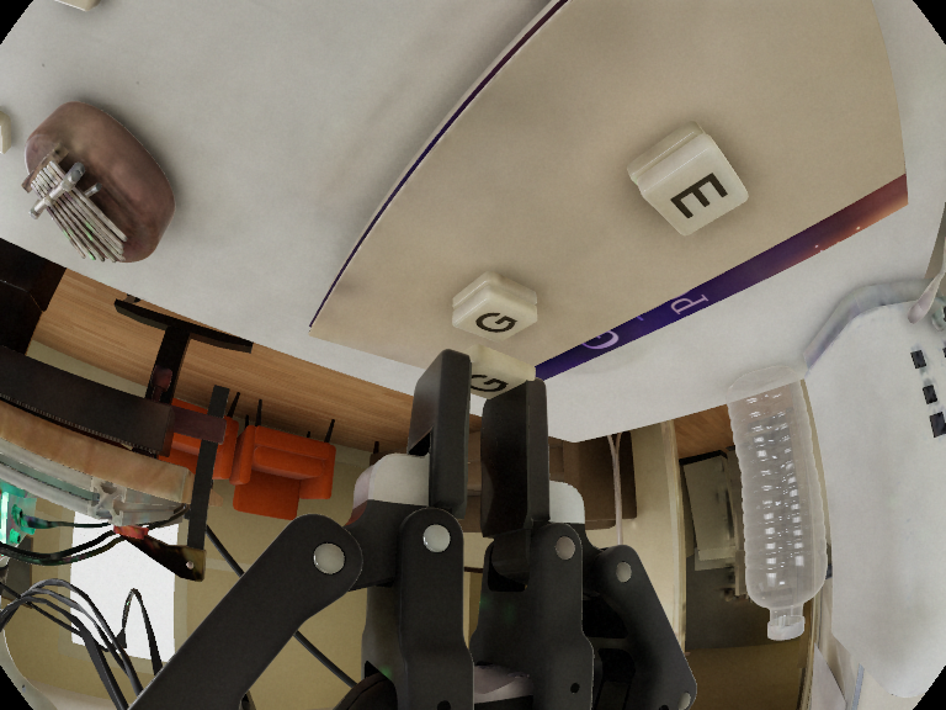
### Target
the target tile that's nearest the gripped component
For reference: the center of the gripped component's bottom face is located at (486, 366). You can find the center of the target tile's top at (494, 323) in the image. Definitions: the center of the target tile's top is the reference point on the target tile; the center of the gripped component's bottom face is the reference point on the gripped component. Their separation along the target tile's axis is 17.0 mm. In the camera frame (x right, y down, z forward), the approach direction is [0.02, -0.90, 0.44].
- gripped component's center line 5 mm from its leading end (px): (484, 384)
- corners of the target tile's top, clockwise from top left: (449, 326), (489, 298), (540, 321), (499, 344)
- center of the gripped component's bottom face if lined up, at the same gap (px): (494, 376)
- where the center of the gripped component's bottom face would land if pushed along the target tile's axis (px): (486, 312)
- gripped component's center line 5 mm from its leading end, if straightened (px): (486, 384)

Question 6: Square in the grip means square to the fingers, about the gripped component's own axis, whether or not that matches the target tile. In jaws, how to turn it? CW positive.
-6°

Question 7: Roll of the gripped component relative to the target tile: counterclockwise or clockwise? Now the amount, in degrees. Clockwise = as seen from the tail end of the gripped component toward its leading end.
counterclockwise, 3°

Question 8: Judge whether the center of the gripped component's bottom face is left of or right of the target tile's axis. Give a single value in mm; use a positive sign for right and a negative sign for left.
-2.2

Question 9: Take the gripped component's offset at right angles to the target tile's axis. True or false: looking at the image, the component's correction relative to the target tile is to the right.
True

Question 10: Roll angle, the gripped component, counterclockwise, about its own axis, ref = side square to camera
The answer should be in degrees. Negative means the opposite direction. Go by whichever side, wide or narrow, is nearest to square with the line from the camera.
-33

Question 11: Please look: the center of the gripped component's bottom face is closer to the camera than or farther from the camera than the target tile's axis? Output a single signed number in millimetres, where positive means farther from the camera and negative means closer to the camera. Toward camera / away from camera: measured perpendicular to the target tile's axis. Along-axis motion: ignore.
-6.6
